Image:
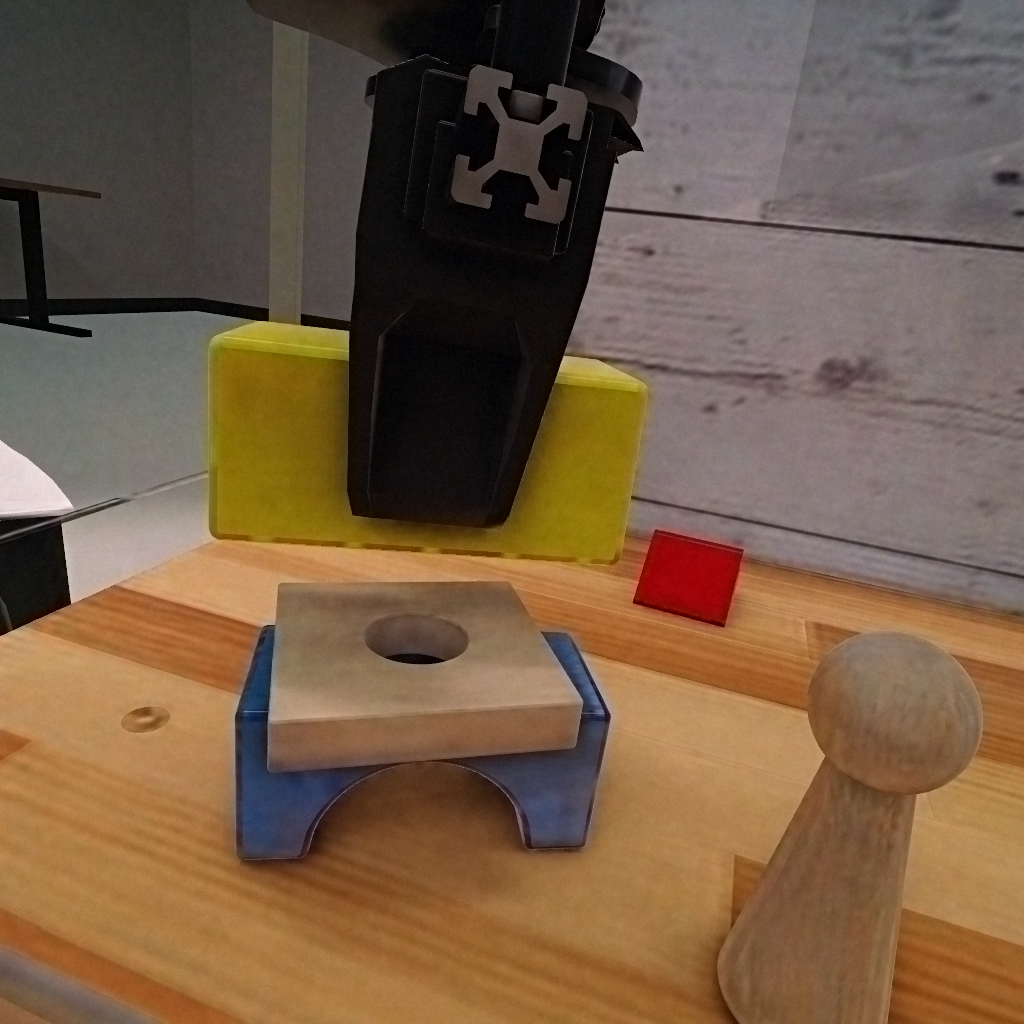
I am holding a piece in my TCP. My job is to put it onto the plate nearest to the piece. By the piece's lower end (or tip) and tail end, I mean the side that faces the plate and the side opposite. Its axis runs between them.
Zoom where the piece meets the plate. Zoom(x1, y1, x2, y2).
zoom(140, 320, 700, 880)
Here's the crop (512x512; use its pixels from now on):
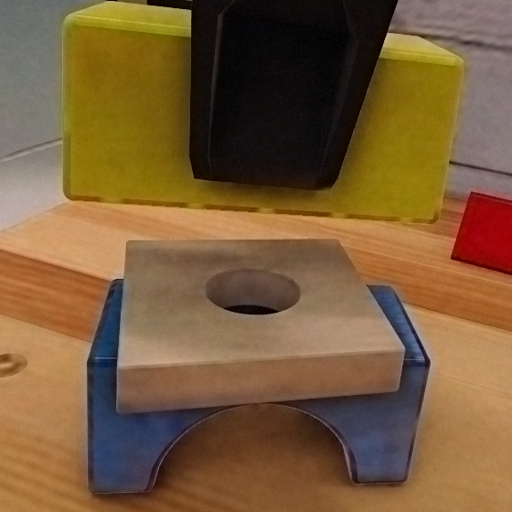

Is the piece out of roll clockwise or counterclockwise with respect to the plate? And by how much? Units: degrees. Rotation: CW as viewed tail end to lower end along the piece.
8° clockwise

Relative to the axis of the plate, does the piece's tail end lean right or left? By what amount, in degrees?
1° right

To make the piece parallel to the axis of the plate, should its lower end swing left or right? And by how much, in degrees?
1° right

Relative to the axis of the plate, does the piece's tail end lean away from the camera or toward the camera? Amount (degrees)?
1° away

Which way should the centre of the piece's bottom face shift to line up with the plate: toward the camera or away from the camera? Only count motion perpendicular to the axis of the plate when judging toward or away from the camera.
toward
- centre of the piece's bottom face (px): (258, 187)
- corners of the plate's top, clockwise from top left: (123, 238), (339, 237), (409, 349), (115, 366)
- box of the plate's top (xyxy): [115, 237, 409, 366]
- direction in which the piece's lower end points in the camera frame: [-0.12, 0.95, 0.30]
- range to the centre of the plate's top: 12.6 cm

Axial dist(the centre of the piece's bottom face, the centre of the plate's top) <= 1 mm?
no
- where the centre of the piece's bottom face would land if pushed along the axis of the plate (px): (250, 277)
